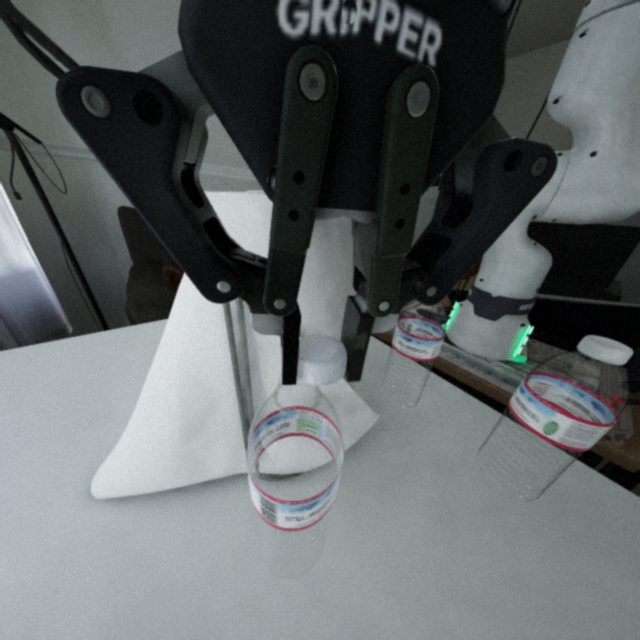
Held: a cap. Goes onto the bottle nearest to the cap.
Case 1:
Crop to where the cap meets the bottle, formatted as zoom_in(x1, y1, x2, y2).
zoom_in(250, 300, 380, 430)
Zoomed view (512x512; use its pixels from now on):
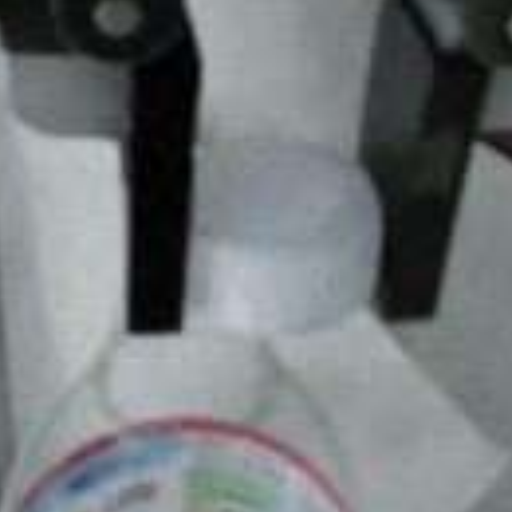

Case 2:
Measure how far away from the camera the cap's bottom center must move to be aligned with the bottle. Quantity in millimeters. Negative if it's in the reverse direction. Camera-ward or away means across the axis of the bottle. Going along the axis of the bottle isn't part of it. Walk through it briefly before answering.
Bottom at (271, 260), bottle at (190, 315)
Gap along the axis ≈ 11.8 mm
Pushed straight on, it lands at (265, 327)
Its miss has a component of 7.9 px towards the camera
Scale that way ≈ 5.06 px/mm
Offset = 7.9 / 5.06 = 1.6 mm
So: 1.6
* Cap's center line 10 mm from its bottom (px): (276, 199)
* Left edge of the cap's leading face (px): (164, 255)
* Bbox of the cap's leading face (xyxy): [164, 197, 377, 339]
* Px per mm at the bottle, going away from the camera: 5.0
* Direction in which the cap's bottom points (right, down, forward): [-0.07, 0.88, 0.48]
